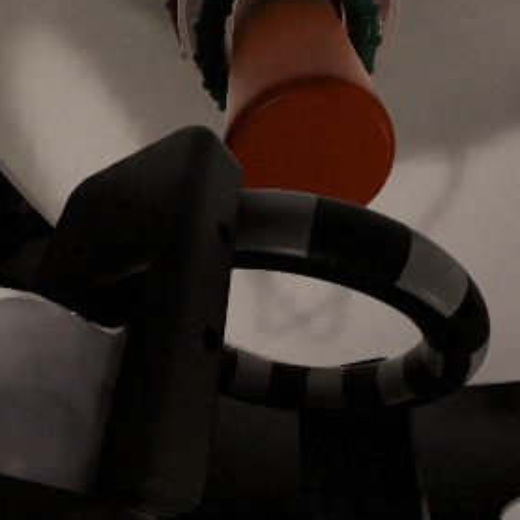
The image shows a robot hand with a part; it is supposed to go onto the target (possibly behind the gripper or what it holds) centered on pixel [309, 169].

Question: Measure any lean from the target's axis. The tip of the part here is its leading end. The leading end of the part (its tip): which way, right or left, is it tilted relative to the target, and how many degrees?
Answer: Right, 14°

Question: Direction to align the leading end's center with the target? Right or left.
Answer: right

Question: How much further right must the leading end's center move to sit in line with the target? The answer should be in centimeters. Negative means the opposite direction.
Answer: 0.77

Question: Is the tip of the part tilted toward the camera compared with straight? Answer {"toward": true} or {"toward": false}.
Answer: {"toward": true}

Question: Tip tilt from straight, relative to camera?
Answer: 8° toward the camera.
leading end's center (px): (288, 306)
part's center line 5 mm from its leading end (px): (283, 332)
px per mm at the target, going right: 4.4
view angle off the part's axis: 61°
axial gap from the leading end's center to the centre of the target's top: 3.99 cm
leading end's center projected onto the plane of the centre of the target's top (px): (276, 173)
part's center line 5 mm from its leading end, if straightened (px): (290, 330)
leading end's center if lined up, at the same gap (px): (334, 301)
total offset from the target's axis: 0.77 cm
